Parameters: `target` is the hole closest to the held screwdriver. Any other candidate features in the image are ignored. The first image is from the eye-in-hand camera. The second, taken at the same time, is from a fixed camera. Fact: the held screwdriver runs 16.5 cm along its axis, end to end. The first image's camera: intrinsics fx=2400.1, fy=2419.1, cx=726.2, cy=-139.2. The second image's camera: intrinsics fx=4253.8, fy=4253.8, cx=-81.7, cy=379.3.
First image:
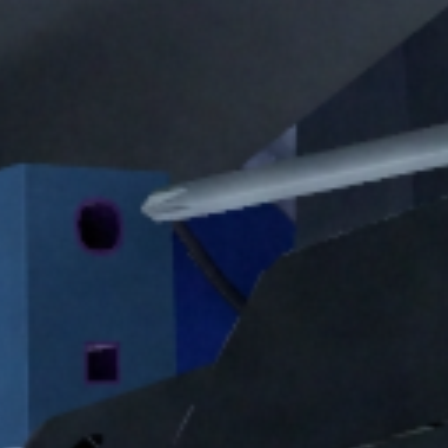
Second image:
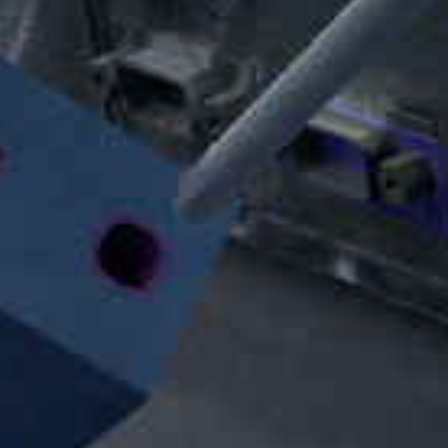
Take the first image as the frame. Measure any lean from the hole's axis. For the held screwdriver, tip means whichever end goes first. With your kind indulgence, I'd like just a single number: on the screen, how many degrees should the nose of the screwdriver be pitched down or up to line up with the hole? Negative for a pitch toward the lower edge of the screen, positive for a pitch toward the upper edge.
-2°
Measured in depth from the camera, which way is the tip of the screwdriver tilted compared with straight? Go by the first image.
Away from the camera
